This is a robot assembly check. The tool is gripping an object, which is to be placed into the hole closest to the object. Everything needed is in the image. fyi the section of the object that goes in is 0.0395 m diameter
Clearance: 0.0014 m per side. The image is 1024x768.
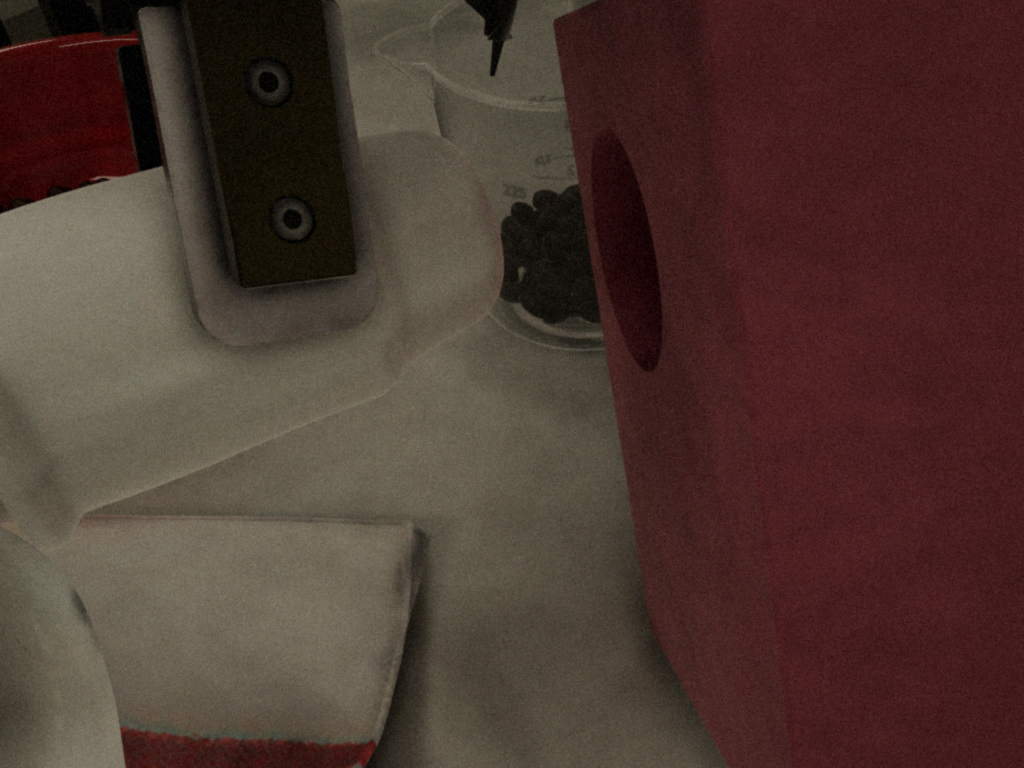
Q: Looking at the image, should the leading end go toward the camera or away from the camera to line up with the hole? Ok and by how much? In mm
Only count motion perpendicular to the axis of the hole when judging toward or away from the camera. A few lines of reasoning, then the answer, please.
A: Leading end at (475, 216), hole at (623, 251)
Gap along the axis ≈ 25.8 mm
Pushed straight in, it lands at (643, 182)
Its miss has a component of 31.3 px toward the camera
Scale that way ≈ 1.44 px/mm
Offset = 31.3 / 1.44 = 21.7 mm
So: Away, 21.7 mm
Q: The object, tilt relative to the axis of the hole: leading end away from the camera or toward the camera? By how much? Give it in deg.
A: Away, 12°
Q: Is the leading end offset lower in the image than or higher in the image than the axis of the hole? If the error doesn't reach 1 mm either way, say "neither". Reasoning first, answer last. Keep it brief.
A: Leading end at (475, 216), hole at (623, 251)
Gap along the axis ≈ 25.8 mm
Pushed straight in, it lands at (643, 182)
Its miss has a component of 63.6 px up in the image
Scale that way ≈ 6.26 px/mm
Offset = 63.6 / 6.26 = 10.2 mm
So: Higher
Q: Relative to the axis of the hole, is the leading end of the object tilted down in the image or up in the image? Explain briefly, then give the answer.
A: Leading end at (475, 216)
50 mm back along its center line: (141, 332)
If it were straight, that would be at (135, 283)
The difference has a component of 49.6 px down in the image
At about 7.25 px/mm, that's 49.6 / 7.25 = 6.8 mm
Its back end leans asin(6.8 / 50) = 8° that way, so its leading end points up in the image
So: Up
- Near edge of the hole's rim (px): (654, 249)
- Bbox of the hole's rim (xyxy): [591, 126, 662, 372]
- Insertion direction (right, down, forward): [0.97, -0.21, 0.09]
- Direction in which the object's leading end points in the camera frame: [0.89, -0.36, 0.28]
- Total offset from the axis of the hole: 24.0 mm
